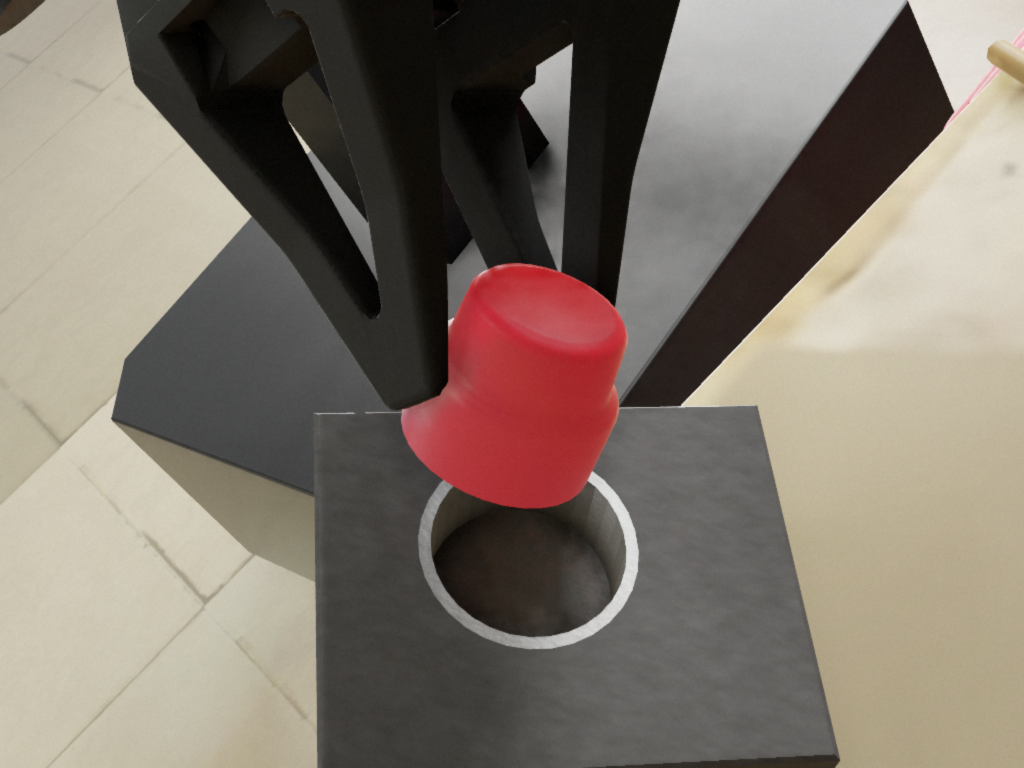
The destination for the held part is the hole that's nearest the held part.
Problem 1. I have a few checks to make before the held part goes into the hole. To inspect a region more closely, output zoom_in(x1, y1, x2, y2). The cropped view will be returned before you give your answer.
zoom_in(260, 220, 790, 750)
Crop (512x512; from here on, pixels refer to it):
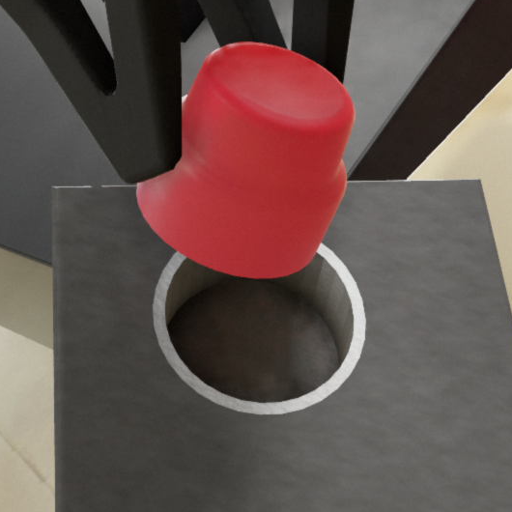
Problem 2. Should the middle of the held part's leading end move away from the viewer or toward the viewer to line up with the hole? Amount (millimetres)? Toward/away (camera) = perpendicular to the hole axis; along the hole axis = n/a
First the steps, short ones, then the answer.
Leading end at (227, 215), hole at (260, 313)
Gap along the axis ≈ 17.6 mm
Pushed straight in, it lands at (219, 268)
Its miss has a component of 36.8 px away from the viewer
Scale that way ≈ 4.63 px/mm
Offset = 36.8 / 4.63 = 7.9 mm
Answer: Toward, 7.9 mm
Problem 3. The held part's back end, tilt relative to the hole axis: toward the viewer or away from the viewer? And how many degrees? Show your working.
Leading end at (227, 215)
30 mm back along its center line: (284, 80)
If it were straight, that would be at (243, 111)
The difference has a component of 46.2 px away from the viewer
At about 4.77 px/mm, that's 46.2 / 4.77 = 9.7 mm
Its back end leans asin(9.7 / 30) = 19° that way, so its leading end points toward the viewer
Answer: Away, 19 deg
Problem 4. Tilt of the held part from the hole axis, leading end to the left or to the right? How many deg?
Left, 11 deg
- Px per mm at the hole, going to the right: 5.4
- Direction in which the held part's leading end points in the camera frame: [-0.32, 0.77, 0.55]
